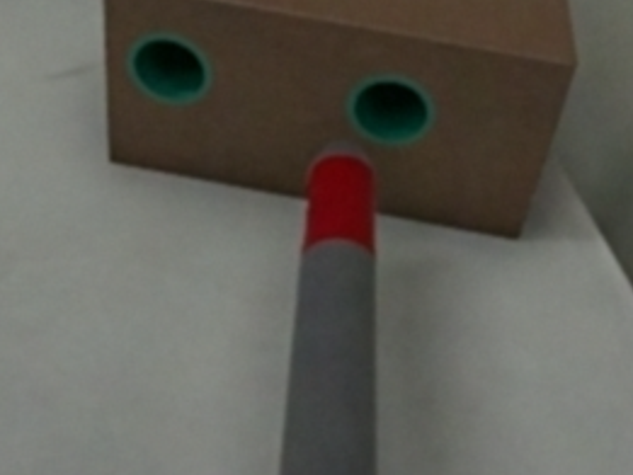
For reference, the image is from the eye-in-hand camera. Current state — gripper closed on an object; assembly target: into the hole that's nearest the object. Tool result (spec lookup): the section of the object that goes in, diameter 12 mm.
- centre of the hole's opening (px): (390, 111)
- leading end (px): (342, 156)
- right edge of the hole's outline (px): (426, 117)
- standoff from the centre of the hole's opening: 14 mm
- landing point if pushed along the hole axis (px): (353, 106)
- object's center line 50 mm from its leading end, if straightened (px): (286, 415)
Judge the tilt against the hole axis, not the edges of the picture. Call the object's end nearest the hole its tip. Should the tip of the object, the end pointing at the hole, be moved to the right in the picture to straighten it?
Yes
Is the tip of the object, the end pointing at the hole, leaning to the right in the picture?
No
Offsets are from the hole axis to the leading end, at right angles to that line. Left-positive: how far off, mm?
7 mm
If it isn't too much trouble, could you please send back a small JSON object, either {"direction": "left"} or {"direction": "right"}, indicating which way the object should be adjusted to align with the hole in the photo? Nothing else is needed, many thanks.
{"direction": "right"}
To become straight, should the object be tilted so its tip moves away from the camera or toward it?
It should be tilted so its tip moves toward the camera.
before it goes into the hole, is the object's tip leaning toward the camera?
no
